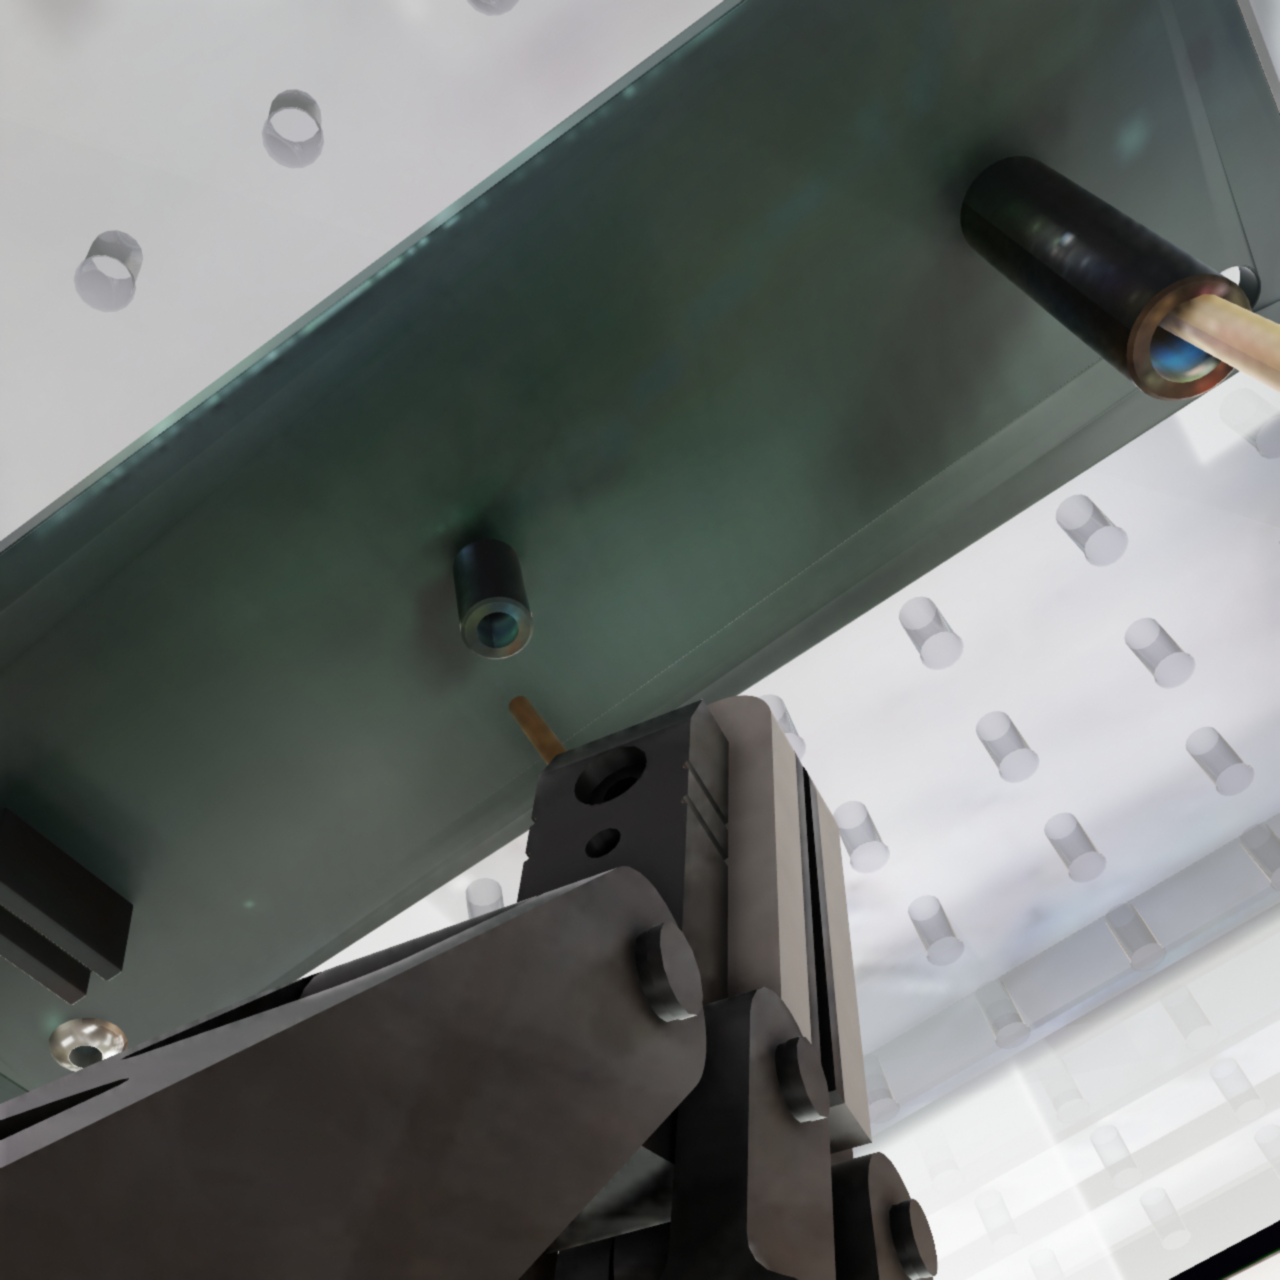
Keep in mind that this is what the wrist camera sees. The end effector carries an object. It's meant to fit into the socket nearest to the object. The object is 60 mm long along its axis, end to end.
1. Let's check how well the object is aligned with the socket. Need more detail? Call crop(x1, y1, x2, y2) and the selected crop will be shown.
crop(310, 530, 630, 850)
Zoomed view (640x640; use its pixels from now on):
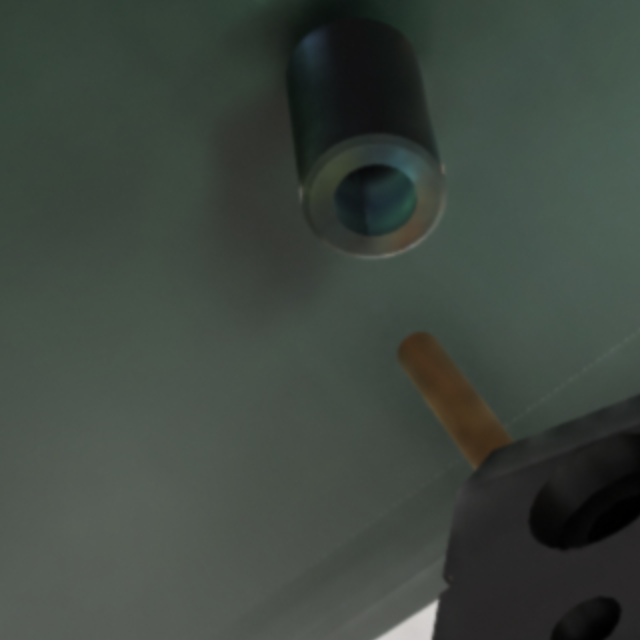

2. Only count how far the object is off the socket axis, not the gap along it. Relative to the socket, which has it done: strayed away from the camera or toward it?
away

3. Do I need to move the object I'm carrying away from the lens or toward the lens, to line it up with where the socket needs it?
I need to move it toward the lens.

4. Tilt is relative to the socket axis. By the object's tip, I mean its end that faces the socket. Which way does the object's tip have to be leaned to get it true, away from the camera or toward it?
Toward

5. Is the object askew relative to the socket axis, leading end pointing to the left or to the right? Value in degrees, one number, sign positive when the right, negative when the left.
-12

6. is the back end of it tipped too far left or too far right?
right

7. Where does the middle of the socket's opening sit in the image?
(375,200)

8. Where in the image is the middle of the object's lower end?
(417,351)

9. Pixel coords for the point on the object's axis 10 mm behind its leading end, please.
(473,426)

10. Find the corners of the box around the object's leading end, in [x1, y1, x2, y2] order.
[396, 330, 439, 371]

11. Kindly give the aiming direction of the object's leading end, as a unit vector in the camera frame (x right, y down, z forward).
[-0.36, -0.35, 0.86]

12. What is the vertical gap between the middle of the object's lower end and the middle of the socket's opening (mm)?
4 mm

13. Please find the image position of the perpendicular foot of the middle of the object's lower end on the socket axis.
(382,240)

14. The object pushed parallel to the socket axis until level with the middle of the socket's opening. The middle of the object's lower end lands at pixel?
(410,309)
